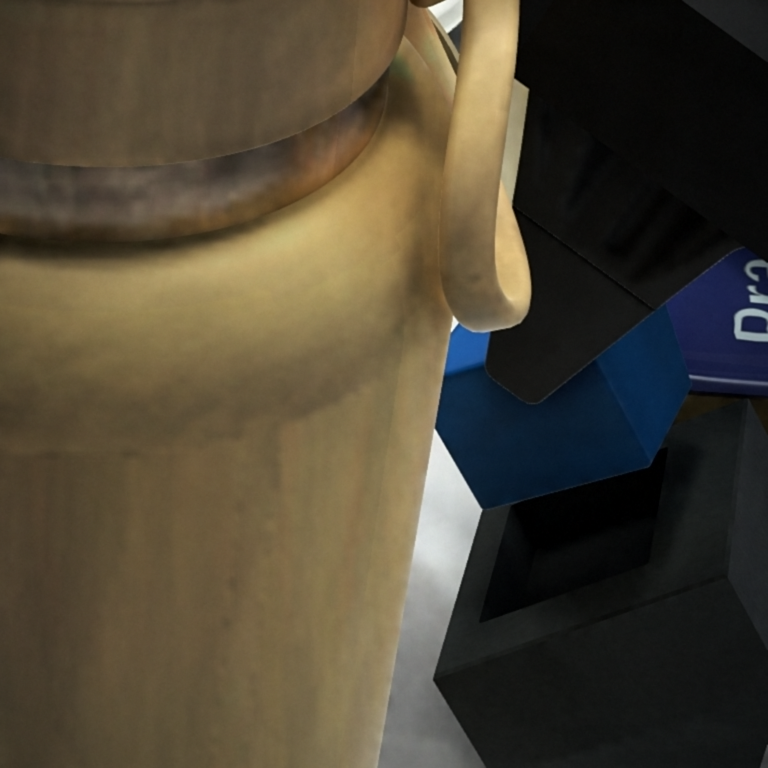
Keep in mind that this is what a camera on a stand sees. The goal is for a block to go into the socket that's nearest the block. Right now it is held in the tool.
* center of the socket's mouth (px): (575, 532)
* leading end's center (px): (589, 448)
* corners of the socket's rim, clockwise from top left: (510, 505), (668, 446), (648, 563), (478, 624)
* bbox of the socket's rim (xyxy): [478, 446, 668, 624]
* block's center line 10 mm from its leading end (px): (569, 399)
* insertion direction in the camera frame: [0.48, 0.81, 0.34]
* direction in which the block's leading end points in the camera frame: [0.39, 0.88, 0.26]
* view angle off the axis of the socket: 65 deg
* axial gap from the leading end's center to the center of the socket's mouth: 16.1 mm
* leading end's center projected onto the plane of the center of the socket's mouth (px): (628, 518)
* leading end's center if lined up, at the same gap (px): (536, 463)
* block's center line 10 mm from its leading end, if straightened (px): (564, 403)
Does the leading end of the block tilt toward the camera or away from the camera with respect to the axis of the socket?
toward
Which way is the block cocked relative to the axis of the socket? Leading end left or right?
left
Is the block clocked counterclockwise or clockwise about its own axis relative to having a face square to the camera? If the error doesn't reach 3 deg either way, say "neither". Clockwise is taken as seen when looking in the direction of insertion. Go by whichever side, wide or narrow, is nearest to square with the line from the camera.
clockwise
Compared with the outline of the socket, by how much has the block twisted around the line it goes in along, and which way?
Clockwise, 5°.
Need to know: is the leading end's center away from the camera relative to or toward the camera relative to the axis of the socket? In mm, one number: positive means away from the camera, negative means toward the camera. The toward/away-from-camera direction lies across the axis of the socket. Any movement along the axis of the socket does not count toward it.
-5.8
